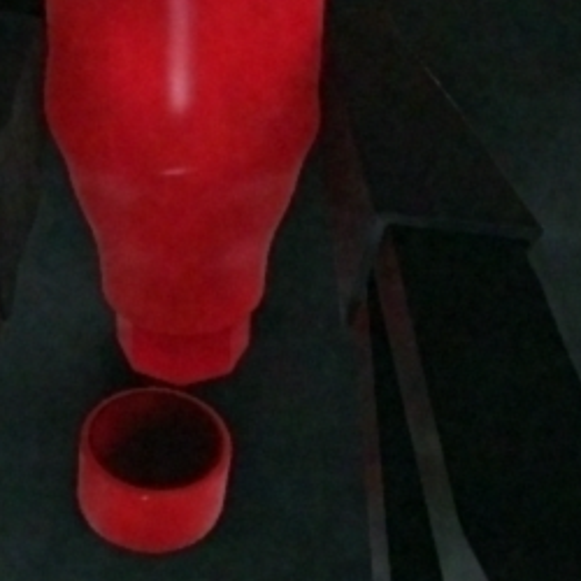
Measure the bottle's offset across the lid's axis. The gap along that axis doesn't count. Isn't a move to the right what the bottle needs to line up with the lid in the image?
No
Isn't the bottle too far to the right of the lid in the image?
Yes
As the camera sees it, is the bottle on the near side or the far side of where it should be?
the near side
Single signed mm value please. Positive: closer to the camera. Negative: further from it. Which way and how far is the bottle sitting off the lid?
4
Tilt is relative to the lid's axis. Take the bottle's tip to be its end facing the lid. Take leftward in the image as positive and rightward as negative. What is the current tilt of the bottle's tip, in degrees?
-4.9°
